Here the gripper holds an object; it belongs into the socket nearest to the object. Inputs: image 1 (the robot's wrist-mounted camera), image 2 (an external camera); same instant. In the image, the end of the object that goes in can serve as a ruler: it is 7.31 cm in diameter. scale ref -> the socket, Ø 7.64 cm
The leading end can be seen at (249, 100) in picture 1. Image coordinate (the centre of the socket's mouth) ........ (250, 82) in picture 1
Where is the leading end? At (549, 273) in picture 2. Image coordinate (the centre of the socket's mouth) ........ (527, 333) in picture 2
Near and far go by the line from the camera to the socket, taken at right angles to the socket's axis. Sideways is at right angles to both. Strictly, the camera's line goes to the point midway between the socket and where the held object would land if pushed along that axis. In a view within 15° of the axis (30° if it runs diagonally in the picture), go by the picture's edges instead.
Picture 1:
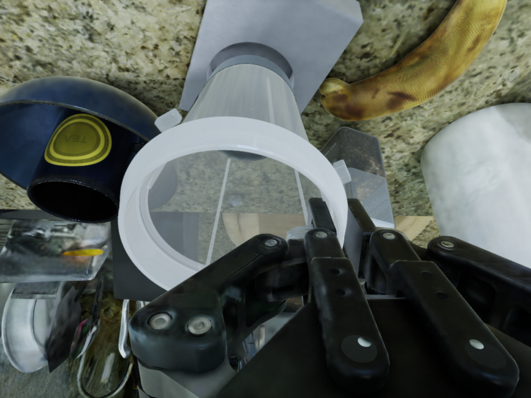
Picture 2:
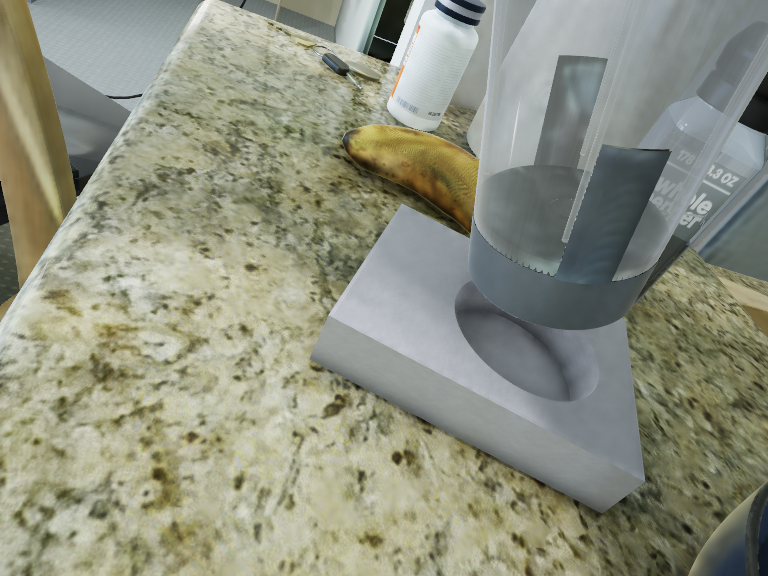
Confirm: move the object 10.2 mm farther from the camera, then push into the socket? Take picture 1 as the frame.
No. Swing the object's back end 19° farther from the camera, pivoting on its leading end. Then make that move, and slide it straight in.
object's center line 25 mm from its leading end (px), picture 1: (248, 113)
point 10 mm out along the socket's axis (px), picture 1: (249, 89)
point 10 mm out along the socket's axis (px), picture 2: (538, 319)
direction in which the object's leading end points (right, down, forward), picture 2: [-0.04, 0.75, 0.66]
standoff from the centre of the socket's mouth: 35.0 mm
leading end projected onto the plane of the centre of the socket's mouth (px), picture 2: (508, 327)
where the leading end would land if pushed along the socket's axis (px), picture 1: (251, 72)

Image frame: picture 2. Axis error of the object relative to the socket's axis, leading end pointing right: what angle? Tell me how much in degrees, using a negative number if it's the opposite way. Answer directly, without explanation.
15
